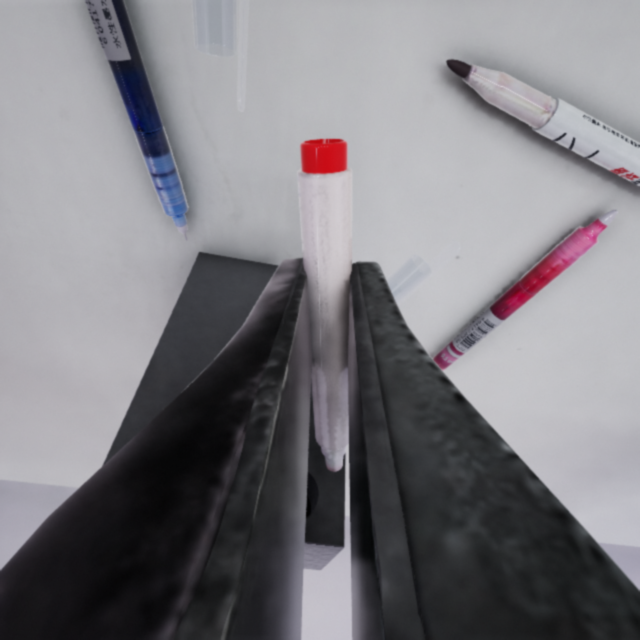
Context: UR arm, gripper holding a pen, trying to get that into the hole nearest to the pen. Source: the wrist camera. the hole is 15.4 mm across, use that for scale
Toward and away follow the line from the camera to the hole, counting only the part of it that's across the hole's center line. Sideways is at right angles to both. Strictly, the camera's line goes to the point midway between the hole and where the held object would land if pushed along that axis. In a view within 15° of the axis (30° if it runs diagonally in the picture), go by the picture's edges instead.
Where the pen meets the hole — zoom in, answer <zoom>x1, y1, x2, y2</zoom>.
<zoom>230, 340, 470, 580</zoom>
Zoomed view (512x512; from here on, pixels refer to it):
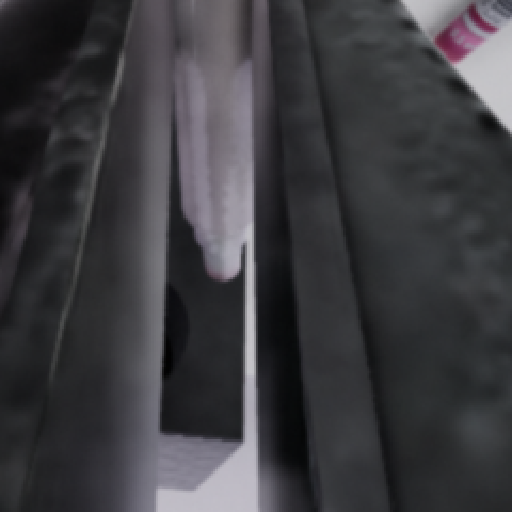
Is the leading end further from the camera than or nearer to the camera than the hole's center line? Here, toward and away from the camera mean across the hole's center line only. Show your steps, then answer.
Leading end at x=222, y=270, hole at x=134, y=326
Gap along the axis ≈ 11.4 mm
Pushed straight in, it lands at x=206, y=300
Its miss has a component of 57.3 px further from the camera
Scale that way ≈ 7.23 px/mm
Offset = 57.3 / 7.23 = 7.9 mm
Final answer: further
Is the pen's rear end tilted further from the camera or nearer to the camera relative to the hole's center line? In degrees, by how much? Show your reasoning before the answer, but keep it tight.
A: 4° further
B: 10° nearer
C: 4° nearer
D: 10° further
Leading end at x=222, y=270
30 mm back along its center line: x=216, y=98
If it were straight, that would be at x=279, y=165
The difference has a component of 41.5 px further from the camera
At about 7.82 px/mm, that's 41.5 / 7.82 = 5.3 mm
Its rear end leans asin(5.3 / 30) = 10° that way, so its leading end points nearer to the camera
Final answer: D
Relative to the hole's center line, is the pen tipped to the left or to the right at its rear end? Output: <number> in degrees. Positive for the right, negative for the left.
-18
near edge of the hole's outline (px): x=107, y=380
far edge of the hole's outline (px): x=158, y=276
